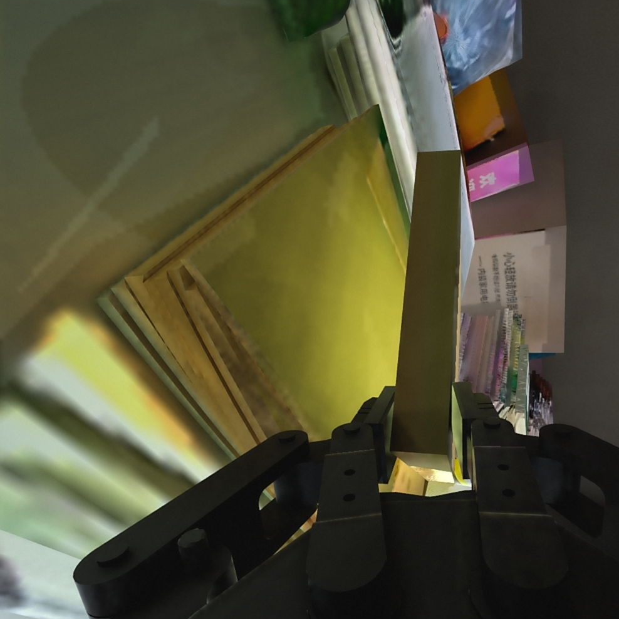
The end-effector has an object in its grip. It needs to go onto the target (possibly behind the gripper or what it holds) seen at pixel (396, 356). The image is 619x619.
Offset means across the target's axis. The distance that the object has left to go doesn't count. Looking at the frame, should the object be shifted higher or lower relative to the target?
Lower
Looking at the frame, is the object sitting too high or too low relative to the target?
Too high
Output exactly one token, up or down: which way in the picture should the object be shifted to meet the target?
down
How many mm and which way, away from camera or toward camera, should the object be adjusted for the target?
11.2 mm away from the camera.
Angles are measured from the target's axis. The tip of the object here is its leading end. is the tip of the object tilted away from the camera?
no
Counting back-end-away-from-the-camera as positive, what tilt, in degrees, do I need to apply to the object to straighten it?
-11 degrees
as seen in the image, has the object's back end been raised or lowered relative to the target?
it's been lowered.
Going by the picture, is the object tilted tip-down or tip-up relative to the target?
tip-up
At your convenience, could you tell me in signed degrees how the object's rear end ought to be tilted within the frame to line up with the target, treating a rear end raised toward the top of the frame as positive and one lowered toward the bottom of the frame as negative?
+2°
